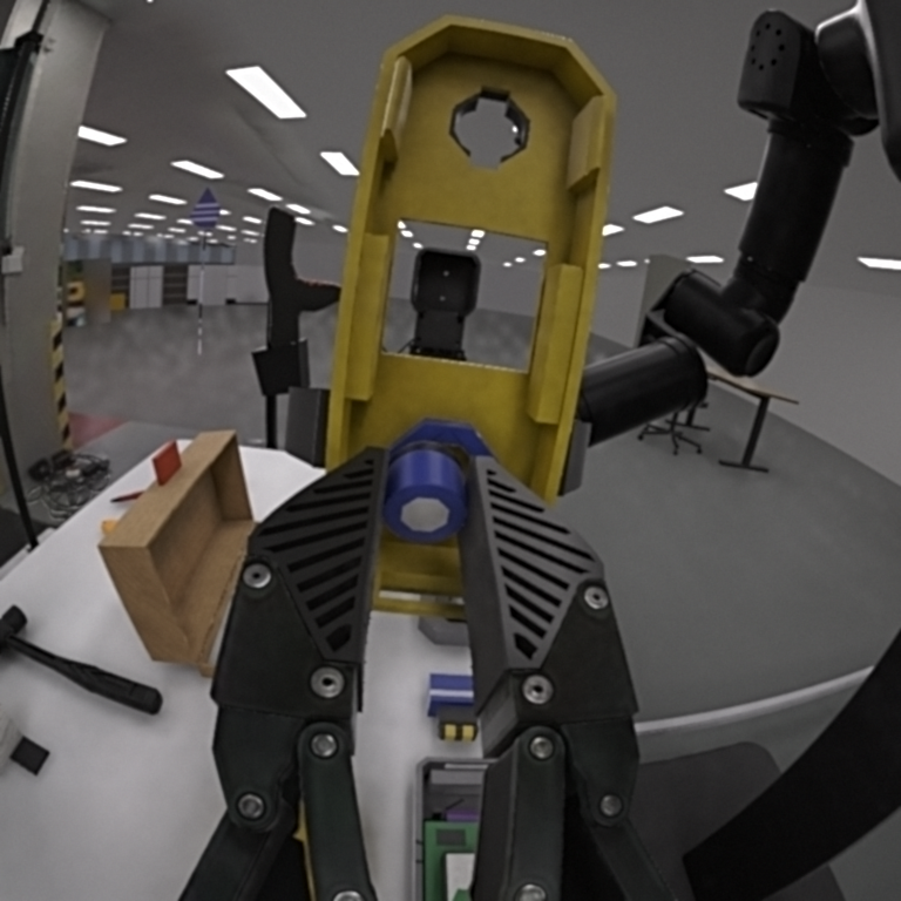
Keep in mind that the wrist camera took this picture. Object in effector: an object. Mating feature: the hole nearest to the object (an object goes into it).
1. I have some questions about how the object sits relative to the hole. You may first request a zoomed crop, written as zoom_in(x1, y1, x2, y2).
zoom_in(330, 370, 530, 570)
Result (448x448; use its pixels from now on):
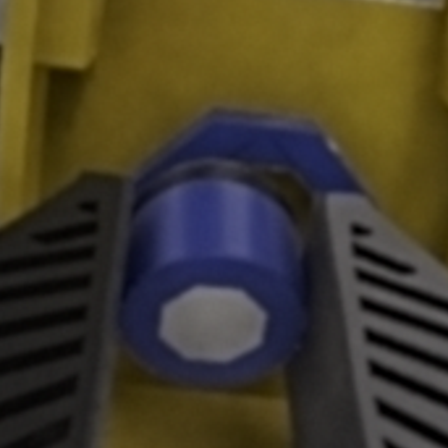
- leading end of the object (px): [211, 219]
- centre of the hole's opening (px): [249, 246]
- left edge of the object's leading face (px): [132, 225]
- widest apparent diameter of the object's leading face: 159 px
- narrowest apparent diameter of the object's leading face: 123 px
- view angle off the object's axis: 39.3°
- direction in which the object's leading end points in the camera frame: [-0.05, -0.60, 0.80]
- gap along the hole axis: 10.3 mm
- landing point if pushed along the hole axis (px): [210, 196]
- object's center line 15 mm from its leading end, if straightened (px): [212, 261]

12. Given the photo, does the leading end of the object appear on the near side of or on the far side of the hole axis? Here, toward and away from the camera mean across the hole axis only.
near side

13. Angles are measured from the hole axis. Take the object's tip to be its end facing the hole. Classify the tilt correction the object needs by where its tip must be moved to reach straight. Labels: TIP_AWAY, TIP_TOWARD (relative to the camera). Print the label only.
TIP_AWAY

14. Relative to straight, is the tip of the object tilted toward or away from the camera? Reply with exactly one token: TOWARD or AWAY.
TOWARD

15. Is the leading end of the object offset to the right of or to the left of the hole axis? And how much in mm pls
left, 4.8 mm
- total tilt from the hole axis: 20.4°
